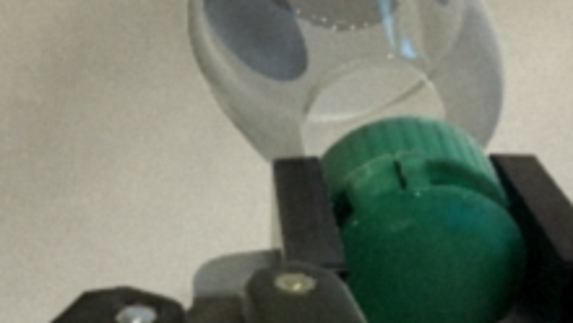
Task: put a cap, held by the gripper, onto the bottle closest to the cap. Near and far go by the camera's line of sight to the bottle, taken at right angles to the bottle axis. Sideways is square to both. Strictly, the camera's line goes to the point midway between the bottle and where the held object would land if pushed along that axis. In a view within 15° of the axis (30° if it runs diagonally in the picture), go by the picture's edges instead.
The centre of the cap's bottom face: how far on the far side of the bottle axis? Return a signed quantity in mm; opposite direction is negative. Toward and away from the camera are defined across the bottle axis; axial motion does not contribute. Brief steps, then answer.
Leading end at (398, 201), bottle at (370, 121)
Gap along the axis ≈ 18.2 mm
Pushed straight on, it lands at (380, 146)
Its miss has a component of 26.8 px farther from the camera
Scale that way ≈ 5.28 px/mm
Offset = 26.8 / 5.28 = 5.1 mm
Answer: 5.1
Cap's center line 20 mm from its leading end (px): (424, 277)
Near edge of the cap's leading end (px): (371, 120)
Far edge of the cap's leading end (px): (423, 275)
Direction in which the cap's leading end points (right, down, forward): [-0.04, -0.51, 0.86]
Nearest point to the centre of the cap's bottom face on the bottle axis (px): (388, 174)
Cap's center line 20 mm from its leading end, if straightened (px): (423, 275)
